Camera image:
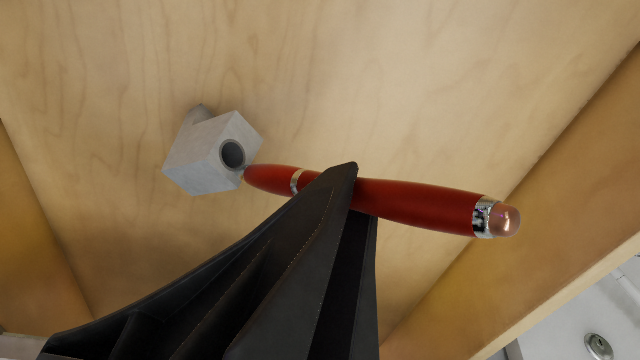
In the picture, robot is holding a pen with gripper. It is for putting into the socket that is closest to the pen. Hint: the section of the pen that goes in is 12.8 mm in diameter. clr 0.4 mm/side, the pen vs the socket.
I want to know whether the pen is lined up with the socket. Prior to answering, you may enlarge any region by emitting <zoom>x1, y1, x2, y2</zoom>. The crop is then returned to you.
<zoom>190, 110, 310, 230</zoom>
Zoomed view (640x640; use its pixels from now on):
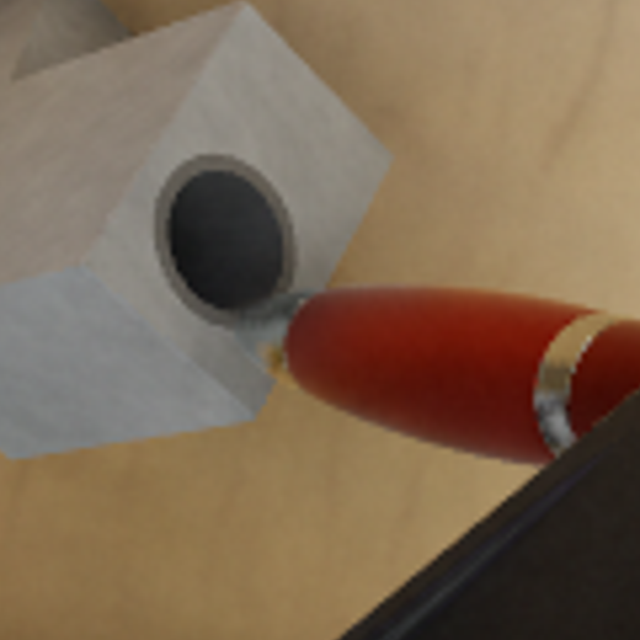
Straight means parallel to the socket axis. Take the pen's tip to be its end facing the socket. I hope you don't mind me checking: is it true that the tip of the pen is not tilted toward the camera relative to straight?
Yes
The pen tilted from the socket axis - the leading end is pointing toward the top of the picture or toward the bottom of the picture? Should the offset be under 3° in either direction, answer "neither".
up
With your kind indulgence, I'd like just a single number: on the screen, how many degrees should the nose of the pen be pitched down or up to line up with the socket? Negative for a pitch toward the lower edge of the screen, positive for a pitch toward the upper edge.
-10°
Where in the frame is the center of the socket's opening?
(227, 241)
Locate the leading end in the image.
(250, 329)
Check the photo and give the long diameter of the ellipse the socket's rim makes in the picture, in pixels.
146 px
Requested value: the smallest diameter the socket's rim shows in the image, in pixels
112 px
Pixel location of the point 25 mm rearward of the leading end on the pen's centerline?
(396, 356)
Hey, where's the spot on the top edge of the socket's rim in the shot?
(209, 169)
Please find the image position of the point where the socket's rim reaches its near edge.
(169, 253)
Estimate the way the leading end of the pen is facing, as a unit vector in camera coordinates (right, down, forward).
[-0.65, -0.11, 0.76]
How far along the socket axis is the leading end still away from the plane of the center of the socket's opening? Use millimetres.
2 mm
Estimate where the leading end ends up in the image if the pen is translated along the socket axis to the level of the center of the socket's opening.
(234, 332)
